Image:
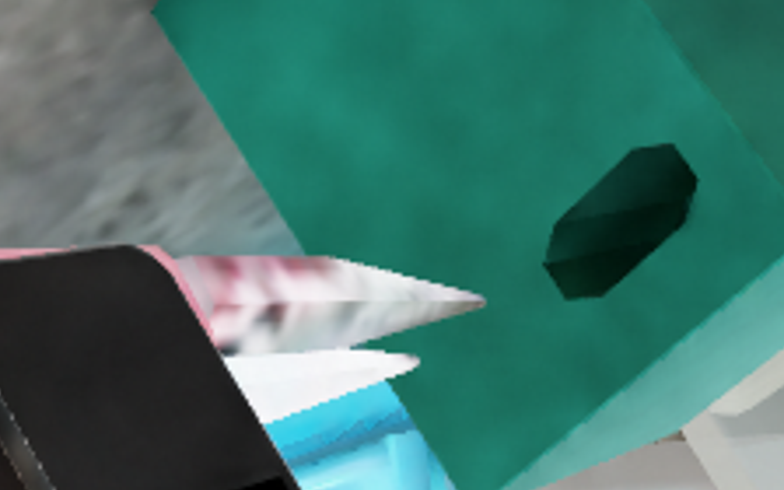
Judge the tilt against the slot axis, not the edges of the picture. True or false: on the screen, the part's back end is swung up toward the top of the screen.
True

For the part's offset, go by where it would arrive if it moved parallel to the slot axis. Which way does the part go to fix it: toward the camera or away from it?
Toward the camera, 5.9 mm.

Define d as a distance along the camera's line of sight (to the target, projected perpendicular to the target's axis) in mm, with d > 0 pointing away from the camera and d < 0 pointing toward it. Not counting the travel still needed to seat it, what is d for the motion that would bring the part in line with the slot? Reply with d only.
-5.9

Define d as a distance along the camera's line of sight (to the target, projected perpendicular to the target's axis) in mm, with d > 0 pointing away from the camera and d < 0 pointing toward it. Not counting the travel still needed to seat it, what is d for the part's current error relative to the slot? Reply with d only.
5.9

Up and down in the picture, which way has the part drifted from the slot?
Down

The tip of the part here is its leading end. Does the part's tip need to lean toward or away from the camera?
It needs to lean away from the camera.

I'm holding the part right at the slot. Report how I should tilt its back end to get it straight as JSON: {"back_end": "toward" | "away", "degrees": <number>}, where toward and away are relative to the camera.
{"back_end": "toward", "degrees": 2.2}

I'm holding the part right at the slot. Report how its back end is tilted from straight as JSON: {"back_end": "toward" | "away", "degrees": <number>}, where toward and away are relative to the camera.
{"back_end": "away", "degrees": 2.2}
